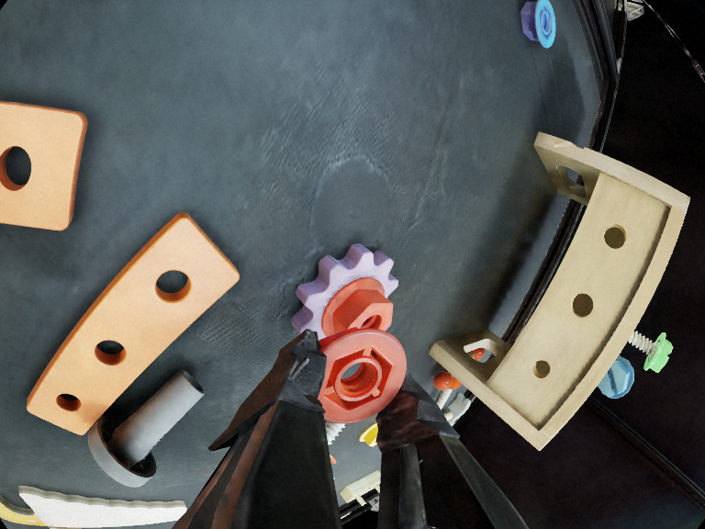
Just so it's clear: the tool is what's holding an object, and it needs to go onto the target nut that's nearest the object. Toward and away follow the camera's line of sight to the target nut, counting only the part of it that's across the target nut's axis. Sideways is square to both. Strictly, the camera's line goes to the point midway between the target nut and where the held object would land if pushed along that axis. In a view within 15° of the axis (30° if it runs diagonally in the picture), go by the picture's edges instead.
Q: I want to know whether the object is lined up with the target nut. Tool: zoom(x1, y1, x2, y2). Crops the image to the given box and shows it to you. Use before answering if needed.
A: zoom(100, 190, 420, 510)
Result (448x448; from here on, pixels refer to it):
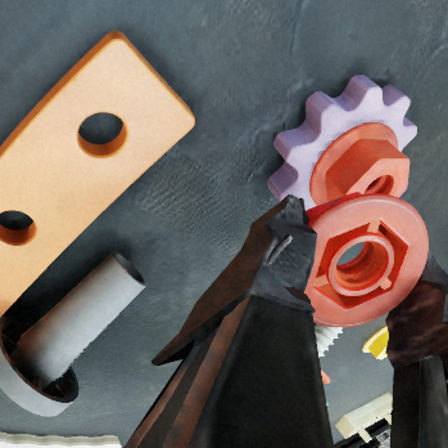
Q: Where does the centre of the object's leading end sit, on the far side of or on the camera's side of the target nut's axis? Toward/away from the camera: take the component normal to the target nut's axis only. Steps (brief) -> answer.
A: Leading end at (341, 241), target nut at (378, 192)
Gap along the axis ≈ 15.4 mm
Pushed straight on, it lands at (309, 203)
Its miss has a component of 38.3 px towards the camera
Scale that way ≈ 1.93 px/mm
Offset = 38.3 / 1.93 = 19.8 mm
Answer: camera's side
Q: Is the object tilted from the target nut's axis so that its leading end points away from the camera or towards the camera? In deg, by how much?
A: away, 24 degrees
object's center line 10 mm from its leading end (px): (358, 261)
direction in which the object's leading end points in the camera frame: [-0.40, -0.18, 0.90]
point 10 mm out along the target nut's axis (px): (399, 212)
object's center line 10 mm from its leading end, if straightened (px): (365, 269)
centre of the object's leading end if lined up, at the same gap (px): (410, 223)
